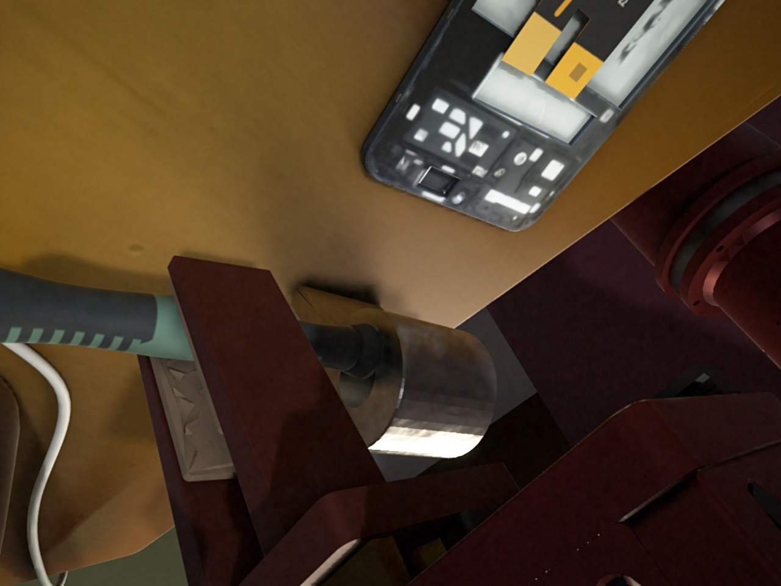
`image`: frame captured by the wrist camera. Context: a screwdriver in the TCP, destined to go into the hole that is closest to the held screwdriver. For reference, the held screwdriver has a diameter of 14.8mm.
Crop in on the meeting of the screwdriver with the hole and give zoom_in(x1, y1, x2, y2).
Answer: zoom_in(270, 260, 450, 440)
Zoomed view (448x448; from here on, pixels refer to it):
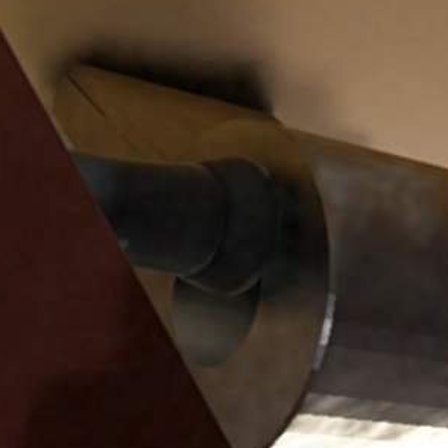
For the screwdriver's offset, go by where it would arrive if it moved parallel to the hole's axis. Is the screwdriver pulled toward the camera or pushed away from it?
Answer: pulled
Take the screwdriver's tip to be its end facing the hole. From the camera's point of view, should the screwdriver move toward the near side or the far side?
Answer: Toward the far side.
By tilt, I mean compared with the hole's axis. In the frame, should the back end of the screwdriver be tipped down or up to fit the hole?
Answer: up
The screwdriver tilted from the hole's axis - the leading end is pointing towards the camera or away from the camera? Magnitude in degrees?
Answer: Away, 3.6 degrees
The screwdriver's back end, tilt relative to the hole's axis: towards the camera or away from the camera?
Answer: Towards
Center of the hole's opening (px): (214, 292)
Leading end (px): (248, 227)
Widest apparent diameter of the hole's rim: 149 px
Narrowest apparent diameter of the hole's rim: 86 px
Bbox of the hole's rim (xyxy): [171, 218, 260, 367]
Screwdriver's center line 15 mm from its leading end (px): (137, 213)
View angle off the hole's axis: 54.2 degrees
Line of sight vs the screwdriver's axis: 49.7 degrees
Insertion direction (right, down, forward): [0.77, 0.22, 0.60]
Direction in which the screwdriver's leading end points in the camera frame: [0.73, 0.16, 0.66]
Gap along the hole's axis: 0.0 mm
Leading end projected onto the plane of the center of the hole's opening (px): (249, 227)
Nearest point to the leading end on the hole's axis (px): (214, 292)
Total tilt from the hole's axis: 4.8 degrees
